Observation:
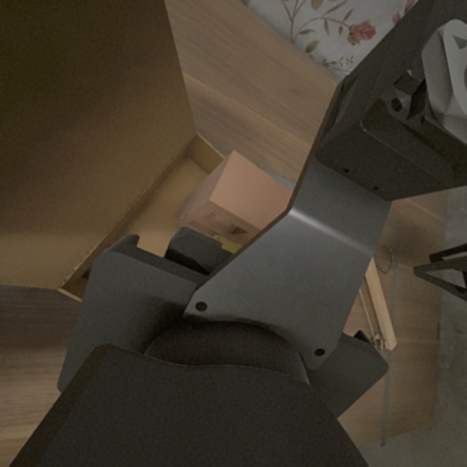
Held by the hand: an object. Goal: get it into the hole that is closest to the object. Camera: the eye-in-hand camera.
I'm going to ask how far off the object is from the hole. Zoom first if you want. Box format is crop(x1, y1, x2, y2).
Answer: crop(190, 180, 320, 310)
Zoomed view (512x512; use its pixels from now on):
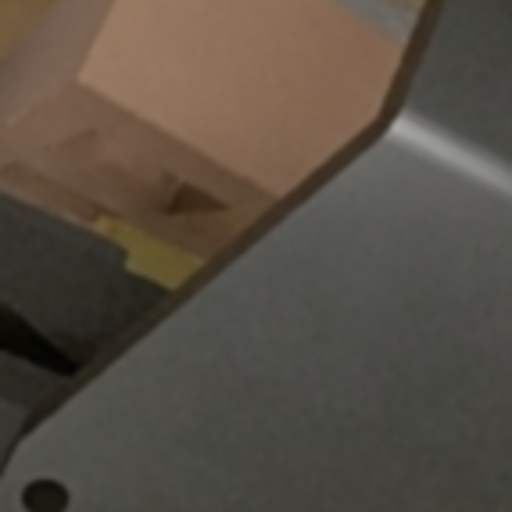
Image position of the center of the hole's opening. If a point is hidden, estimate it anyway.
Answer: (133, 177)
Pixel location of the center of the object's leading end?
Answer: (171, 246)
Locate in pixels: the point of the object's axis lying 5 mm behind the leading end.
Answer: (161, 269)
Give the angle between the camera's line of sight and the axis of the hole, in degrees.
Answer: 76
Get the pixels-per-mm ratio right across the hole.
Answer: 4.8
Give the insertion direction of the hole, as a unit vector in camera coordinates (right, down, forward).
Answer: [0.40, -0.89, 0.22]
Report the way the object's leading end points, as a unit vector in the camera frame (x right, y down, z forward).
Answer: [0.42, -0.91, 0.03]
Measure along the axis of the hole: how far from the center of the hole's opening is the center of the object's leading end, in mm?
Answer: 11 mm
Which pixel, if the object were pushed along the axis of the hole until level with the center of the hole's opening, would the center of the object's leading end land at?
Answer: (192, 198)
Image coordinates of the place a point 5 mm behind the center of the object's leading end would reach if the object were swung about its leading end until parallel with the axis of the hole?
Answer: (162, 269)
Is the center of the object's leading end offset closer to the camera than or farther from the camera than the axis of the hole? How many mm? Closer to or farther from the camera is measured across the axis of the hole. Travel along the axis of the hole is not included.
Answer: Can't tell exactly from this view: probably between 10 mm closer and 3 mm farther. I'd look again from closer, or from another side.
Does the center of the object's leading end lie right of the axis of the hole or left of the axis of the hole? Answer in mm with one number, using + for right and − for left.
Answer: 13
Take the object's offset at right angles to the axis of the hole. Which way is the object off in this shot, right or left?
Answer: It's off to the right.
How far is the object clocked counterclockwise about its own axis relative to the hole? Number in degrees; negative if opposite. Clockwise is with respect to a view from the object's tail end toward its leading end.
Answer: 11
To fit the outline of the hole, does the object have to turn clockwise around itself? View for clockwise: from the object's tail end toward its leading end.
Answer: Yes
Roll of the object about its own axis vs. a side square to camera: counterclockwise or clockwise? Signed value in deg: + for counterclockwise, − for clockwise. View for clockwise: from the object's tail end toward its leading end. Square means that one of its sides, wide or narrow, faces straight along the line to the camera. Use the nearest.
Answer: -11
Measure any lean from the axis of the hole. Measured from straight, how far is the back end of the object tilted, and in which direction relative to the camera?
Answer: 11°, away from the camera
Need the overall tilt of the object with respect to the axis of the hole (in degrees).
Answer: 11
